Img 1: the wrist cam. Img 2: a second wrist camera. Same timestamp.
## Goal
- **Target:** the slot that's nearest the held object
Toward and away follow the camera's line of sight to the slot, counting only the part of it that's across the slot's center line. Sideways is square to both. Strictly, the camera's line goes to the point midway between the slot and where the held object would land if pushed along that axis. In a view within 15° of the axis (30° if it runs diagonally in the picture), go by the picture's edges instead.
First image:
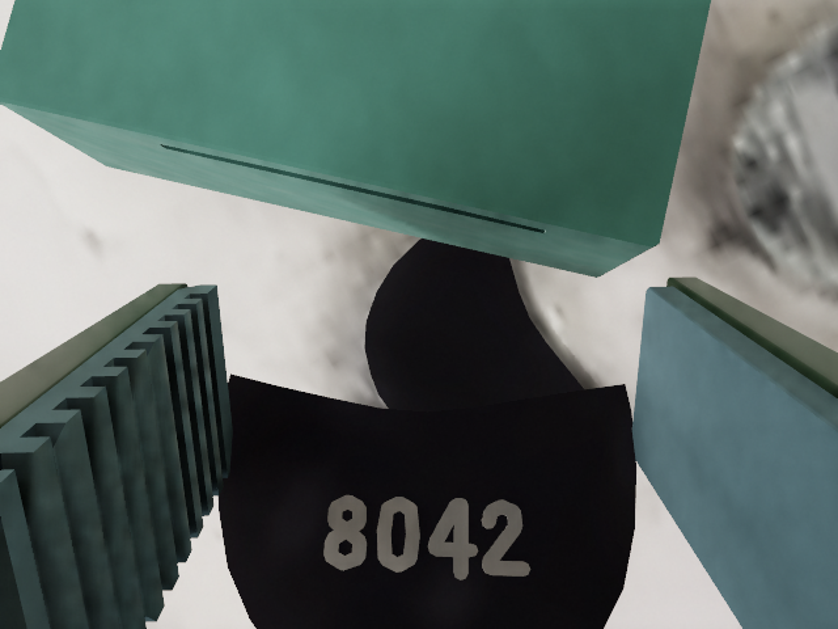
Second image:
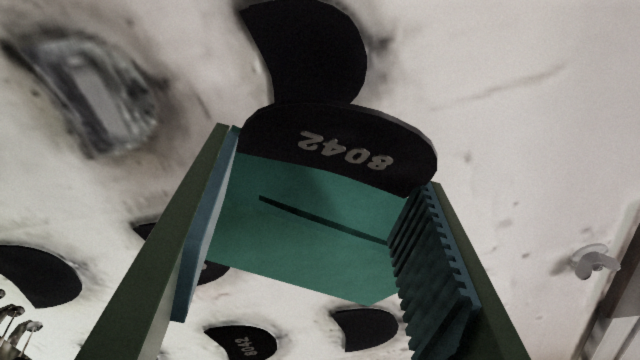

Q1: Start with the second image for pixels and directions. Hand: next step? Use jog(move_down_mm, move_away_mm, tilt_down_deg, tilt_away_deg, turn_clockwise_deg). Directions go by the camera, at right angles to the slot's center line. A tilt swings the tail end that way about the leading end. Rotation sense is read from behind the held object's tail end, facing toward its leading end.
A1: jog(13.1, 9.5, 0, 19, 0)
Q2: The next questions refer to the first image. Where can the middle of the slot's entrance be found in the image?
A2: (350, 187)
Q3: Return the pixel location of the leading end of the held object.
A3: (427, 377)
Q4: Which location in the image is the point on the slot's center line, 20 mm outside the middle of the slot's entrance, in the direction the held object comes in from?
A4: (315, 330)
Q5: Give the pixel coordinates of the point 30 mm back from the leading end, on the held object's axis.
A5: (419, 624)
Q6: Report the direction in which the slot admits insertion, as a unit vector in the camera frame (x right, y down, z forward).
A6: [0.23, -0.97, 0.07]
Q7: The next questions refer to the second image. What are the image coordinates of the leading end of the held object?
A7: (323, 175)
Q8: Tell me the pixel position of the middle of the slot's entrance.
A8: (330, 223)
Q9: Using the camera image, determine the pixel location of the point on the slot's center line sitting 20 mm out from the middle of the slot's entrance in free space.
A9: (363, 198)
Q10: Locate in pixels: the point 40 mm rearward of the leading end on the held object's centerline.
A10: (379, 114)
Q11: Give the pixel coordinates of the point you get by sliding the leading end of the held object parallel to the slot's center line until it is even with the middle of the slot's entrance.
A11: (288, 208)
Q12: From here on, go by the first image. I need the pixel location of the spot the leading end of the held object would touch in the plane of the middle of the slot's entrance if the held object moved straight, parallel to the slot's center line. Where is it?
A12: (466, 213)
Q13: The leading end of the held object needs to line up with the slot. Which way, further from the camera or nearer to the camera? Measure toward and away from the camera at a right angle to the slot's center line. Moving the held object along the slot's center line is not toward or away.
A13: further
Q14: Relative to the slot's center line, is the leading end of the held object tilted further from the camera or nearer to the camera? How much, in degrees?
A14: further, 16 degrees
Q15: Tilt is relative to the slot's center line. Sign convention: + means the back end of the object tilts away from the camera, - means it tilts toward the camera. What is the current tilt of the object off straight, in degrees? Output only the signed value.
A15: -16
